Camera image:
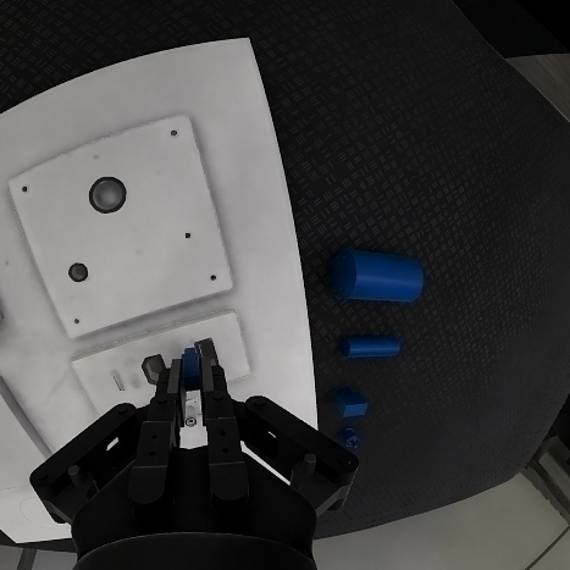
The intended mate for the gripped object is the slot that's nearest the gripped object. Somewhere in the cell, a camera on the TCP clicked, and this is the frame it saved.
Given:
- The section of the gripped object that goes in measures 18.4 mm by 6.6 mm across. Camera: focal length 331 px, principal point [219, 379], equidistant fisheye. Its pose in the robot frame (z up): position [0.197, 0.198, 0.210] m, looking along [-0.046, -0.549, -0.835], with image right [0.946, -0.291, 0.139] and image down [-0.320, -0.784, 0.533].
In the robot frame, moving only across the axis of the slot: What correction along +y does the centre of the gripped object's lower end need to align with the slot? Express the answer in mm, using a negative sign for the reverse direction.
-7.9
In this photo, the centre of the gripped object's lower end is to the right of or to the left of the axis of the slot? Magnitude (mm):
10.0 mm left
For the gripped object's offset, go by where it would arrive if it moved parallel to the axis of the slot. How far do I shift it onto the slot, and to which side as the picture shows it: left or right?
10.0 mm to the right
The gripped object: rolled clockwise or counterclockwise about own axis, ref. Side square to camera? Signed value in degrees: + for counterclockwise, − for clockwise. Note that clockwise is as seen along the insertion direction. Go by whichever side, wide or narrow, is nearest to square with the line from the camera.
11
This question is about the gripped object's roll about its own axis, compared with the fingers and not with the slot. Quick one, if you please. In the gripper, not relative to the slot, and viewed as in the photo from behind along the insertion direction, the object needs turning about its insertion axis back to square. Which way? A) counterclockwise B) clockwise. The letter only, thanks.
B
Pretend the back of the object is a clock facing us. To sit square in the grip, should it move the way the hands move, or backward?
It should move the way the hands move, 6°.
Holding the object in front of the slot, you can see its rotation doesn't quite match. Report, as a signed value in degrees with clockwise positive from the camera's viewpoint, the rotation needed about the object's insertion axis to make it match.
-6 degrees
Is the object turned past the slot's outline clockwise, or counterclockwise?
clockwise
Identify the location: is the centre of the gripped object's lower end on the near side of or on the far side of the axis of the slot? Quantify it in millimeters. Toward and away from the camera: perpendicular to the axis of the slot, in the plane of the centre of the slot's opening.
6.3 mm to the near side
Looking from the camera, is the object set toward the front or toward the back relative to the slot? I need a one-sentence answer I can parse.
It is set toward the front.
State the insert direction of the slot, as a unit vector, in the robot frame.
[0.00, 0.00, -1.00]
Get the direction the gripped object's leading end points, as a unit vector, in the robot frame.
[0.08, -0.01, -1.00]
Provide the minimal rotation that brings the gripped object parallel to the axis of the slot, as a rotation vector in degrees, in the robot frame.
[0, 5, 0]
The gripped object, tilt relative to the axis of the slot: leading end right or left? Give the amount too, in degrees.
5 degrees right
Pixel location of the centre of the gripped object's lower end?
[192, 360]
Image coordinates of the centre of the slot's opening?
[207, 355]
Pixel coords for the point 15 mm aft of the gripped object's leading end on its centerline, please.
[192, 373]
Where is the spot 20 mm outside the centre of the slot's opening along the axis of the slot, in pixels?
[210, 370]
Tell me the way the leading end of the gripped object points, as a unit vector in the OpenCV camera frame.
[-0.06, -0.55, 0.83]
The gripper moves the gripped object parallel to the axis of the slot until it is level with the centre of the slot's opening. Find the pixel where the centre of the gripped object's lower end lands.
[191, 350]
